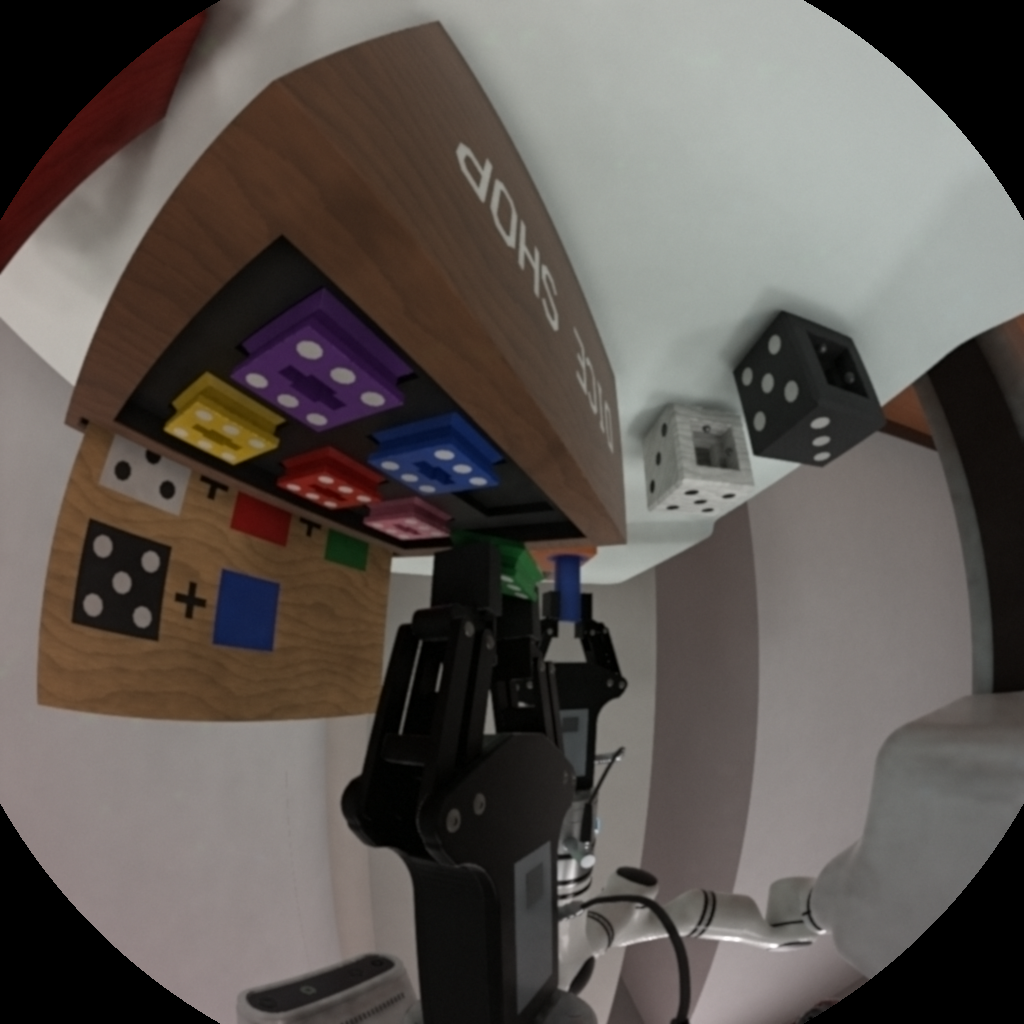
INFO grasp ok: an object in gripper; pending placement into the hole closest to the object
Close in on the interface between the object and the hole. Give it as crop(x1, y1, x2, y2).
crop(370, 430, 600, 660)
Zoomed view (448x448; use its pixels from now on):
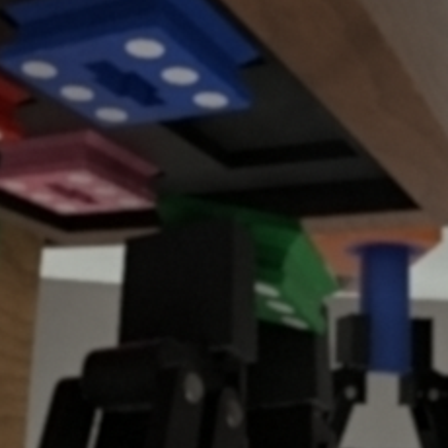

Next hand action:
Swing the object's tail end 16.3° to the right and 4.6° away from the viewer, pivoting on its leading end. Twist it 5.3° anticlockwise, as seen from its tail end. Move the object 4.3 mm away from the viewer. Then slide it straight in.

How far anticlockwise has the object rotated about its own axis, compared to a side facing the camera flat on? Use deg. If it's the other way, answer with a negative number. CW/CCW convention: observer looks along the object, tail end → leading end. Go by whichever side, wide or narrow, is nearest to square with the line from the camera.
25.2
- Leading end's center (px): x=256, y=234
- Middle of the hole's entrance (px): x=262, y=139
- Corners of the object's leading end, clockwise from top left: x=164, y=189, x=304, y=218, x=340, y=275, x=217, y=247
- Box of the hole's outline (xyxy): [153, 100, 362, 169]
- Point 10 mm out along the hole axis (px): x=259, y=193
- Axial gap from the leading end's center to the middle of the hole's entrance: 18.5 mm
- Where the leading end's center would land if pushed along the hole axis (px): x=261, y=131
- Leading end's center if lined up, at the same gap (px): x=257, y=240
